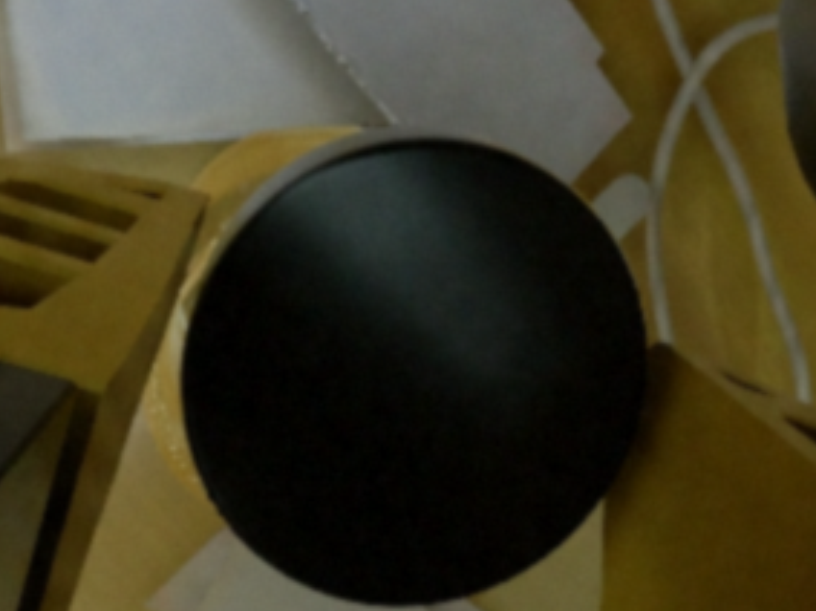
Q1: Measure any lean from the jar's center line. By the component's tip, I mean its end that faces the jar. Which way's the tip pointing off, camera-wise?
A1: Away from the camera.
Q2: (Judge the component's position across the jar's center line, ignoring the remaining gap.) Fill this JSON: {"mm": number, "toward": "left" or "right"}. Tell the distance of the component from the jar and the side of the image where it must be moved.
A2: {"mm": 10, "toward": "left"}
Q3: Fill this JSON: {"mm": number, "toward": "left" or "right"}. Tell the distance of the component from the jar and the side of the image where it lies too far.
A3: {"mm": 10, "toward": "right"}
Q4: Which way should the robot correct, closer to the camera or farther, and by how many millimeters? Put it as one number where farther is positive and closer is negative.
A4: +6 mm
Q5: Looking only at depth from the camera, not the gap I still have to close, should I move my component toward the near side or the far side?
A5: Toward the far side.
